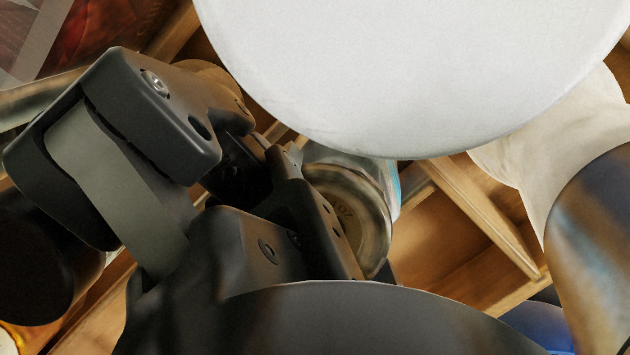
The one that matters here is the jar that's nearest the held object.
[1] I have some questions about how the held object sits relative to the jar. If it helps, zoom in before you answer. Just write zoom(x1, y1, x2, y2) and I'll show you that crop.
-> zoom(230, 130, 450, 350)
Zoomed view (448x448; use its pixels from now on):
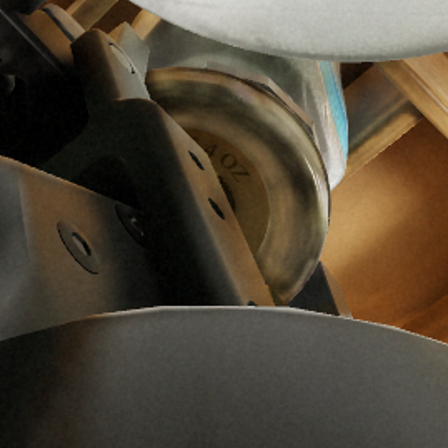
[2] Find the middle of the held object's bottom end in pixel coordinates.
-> [188, 200]
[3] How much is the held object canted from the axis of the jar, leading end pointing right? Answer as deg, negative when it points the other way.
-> 0
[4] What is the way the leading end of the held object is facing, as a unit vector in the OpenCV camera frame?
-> [0.13, -0.33, 0.94]
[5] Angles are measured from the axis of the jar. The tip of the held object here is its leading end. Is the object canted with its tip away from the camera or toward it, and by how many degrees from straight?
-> Tip away from the camera, 4°
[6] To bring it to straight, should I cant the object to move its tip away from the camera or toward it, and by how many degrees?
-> Tip toward the camera, 4°
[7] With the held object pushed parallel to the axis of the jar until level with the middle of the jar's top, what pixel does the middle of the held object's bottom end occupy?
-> [194, 177]
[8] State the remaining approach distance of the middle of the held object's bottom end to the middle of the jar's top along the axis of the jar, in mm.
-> 8.9 mm
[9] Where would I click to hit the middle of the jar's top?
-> [205, 179]
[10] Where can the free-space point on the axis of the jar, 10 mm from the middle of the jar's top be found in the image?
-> [199, 205]
